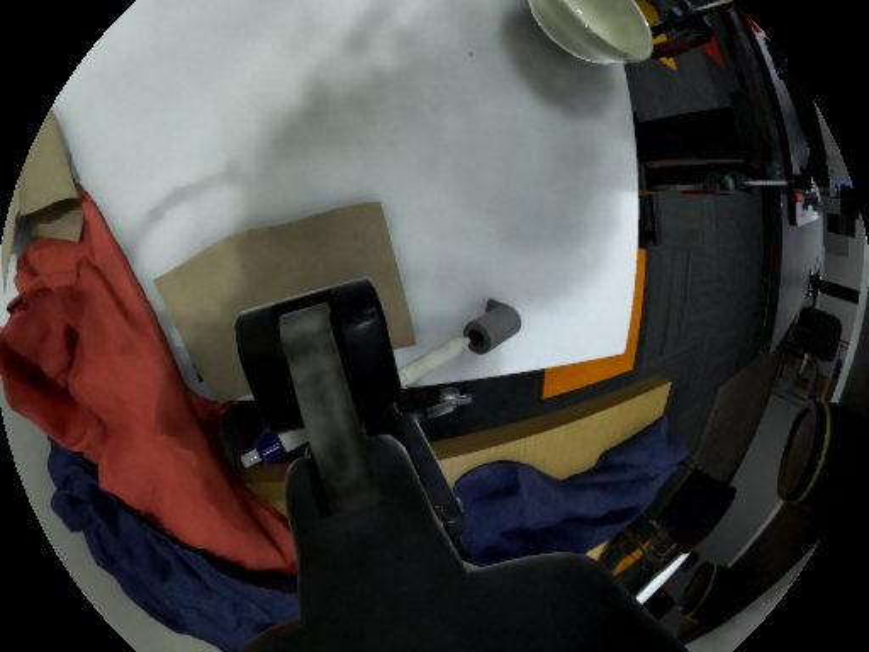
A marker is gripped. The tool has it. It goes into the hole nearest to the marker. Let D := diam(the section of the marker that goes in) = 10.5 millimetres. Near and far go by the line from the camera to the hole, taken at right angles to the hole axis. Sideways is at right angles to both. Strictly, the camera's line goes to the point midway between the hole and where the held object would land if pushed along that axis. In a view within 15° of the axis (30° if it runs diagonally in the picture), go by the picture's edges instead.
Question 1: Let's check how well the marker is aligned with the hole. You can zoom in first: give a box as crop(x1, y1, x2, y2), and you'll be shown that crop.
crop(360, 230, 530, 400)
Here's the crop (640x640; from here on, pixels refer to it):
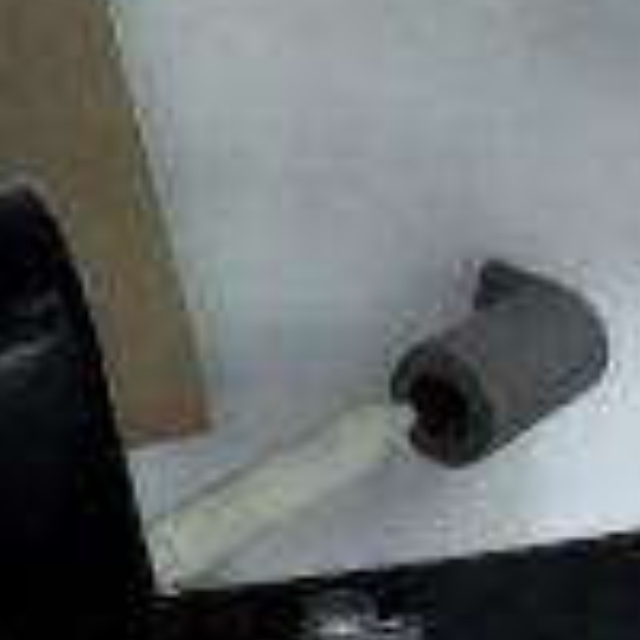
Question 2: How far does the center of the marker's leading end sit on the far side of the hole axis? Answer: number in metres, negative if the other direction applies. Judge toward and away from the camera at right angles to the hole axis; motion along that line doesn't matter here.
0.002
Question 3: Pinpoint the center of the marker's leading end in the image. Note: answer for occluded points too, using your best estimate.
(410, 412)
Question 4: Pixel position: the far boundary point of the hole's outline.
(417, 420)
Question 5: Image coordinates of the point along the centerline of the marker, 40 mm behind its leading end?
(223, 518)
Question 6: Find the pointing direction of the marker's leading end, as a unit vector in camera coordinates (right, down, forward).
[0.74, -0.36, 0.57]
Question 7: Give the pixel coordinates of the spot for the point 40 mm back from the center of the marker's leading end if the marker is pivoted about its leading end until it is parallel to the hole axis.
(230, 511)
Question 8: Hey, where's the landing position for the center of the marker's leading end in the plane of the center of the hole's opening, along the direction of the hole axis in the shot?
(427, 403)
